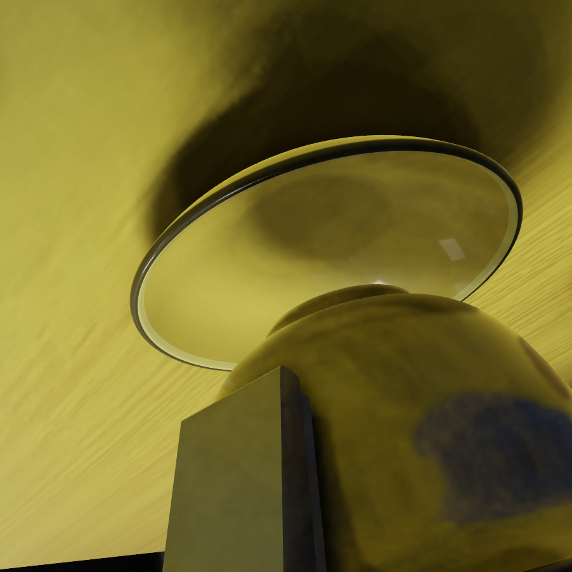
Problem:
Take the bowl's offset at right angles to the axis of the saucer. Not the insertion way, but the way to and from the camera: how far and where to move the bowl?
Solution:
12.2 mm farther from the camera

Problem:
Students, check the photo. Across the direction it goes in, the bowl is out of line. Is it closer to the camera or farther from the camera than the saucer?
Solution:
Closer

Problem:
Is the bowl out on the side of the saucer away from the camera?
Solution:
No

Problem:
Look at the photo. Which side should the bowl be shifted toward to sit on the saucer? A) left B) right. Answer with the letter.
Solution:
B

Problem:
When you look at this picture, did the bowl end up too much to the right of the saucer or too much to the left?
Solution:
left
